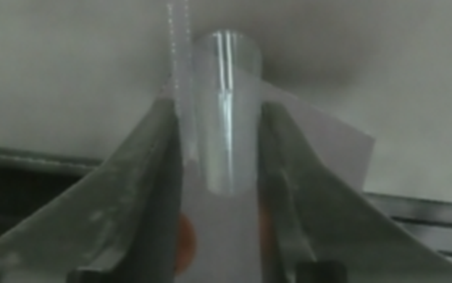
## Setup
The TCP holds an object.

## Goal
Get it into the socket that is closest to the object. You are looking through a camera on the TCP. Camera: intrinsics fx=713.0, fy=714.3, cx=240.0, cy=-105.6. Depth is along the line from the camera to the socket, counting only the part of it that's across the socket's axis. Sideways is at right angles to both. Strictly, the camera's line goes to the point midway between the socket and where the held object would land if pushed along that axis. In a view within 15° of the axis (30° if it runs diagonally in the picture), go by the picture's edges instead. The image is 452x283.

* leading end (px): (221, 163)
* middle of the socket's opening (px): (155, 237)
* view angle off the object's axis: 27°
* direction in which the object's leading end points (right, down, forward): [0.00, 0.74, 0.68]
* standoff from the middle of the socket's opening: 29.1 mm
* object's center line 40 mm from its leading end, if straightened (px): (281, 56)
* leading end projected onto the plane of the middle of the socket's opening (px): (190, 218)
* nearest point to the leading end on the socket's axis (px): (182, 183)
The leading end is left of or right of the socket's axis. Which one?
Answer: right
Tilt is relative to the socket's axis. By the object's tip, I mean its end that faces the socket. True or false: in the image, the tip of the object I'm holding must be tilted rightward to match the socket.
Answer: False
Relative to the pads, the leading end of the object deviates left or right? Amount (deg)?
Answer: left, 1°
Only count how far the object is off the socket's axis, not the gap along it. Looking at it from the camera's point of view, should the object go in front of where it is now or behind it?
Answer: front
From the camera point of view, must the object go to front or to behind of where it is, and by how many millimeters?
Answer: To front, 7.4 mm
